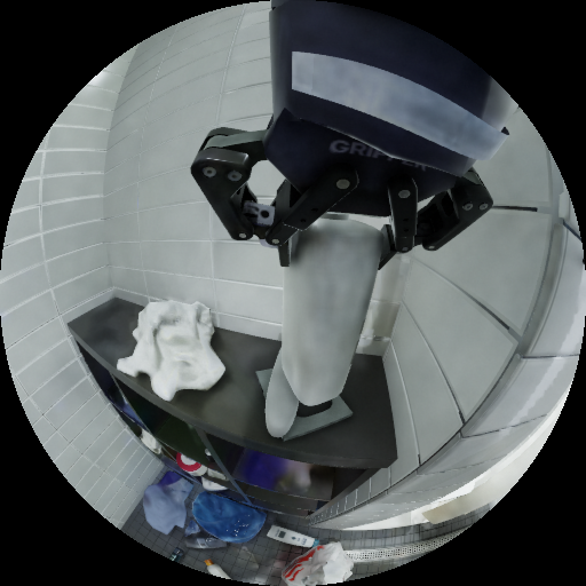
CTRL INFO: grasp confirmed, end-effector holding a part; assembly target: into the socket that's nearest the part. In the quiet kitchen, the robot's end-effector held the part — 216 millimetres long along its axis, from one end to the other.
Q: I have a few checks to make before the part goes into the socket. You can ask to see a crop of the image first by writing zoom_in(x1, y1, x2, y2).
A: zoom_in(130, 150, 430, 450)
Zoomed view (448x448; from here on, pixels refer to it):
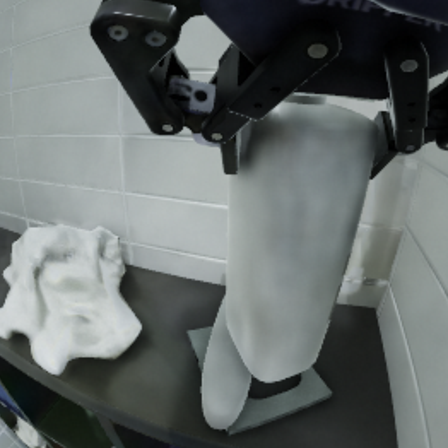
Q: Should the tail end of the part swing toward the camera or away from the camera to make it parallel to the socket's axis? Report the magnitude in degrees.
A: 6° away
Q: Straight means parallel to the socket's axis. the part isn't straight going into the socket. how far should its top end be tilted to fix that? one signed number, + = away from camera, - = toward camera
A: +6°
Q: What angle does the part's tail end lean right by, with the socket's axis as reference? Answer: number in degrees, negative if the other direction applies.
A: 0
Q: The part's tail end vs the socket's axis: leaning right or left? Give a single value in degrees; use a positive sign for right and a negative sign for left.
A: 0
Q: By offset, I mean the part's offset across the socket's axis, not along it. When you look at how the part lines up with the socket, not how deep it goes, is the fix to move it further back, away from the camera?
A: Yes
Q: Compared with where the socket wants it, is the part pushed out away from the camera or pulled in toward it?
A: Pulled in
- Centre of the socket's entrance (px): (259, 360)
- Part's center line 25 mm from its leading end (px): (272, 322)
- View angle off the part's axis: 39°
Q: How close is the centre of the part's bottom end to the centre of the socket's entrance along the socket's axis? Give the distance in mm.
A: Hard to tell from this far: probably 24 to 54 mm. A closer look would help.
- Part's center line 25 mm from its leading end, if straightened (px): (272, 319)
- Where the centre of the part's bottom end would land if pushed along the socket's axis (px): (264, 368)
